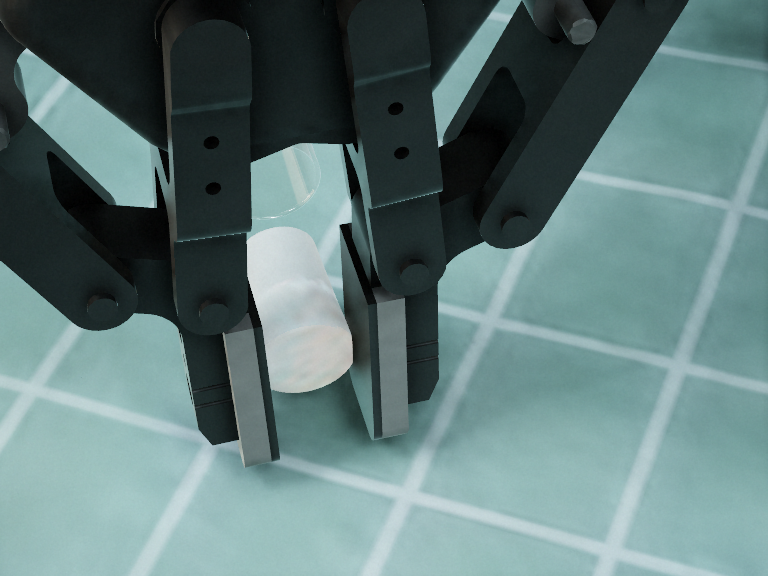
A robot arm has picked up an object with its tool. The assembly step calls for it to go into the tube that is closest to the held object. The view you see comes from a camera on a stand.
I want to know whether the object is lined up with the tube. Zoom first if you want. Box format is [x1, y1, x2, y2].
[70, 70, 400, 400]
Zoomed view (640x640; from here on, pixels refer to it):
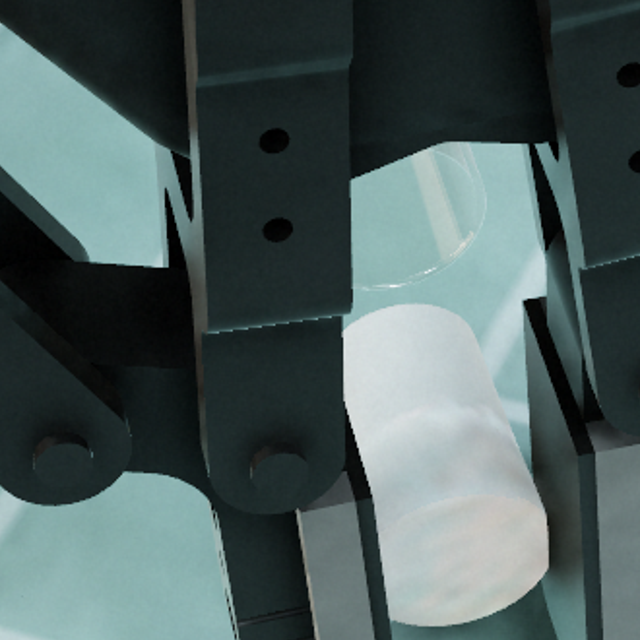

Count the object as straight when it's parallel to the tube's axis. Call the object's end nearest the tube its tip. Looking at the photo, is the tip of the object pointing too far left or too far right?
It's pointing too far right.

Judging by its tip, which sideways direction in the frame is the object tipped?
Right

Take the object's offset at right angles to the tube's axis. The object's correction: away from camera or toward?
Toward the camera.

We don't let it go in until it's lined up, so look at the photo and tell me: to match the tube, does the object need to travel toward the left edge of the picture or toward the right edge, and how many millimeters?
Toward the right edge, 4 mm

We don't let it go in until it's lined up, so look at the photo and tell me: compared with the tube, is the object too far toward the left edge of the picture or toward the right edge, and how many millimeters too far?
Toward the left edge, 4 mm

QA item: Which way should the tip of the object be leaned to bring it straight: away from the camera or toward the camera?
The tip should be leaned 4° away from the camera.

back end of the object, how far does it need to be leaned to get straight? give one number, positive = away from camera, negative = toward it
-4°

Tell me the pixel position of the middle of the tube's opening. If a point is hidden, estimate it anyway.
(391, 218)

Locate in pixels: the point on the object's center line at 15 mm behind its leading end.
(429, 464)

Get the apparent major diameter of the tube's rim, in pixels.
178

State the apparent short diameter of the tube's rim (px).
131

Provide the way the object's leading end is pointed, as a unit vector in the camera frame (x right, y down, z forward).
[-0.24, -0.73, 0.64]

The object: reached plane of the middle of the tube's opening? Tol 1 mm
No

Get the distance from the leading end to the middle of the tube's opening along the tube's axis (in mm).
9

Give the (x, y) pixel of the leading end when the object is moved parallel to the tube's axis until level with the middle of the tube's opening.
(380, 295)
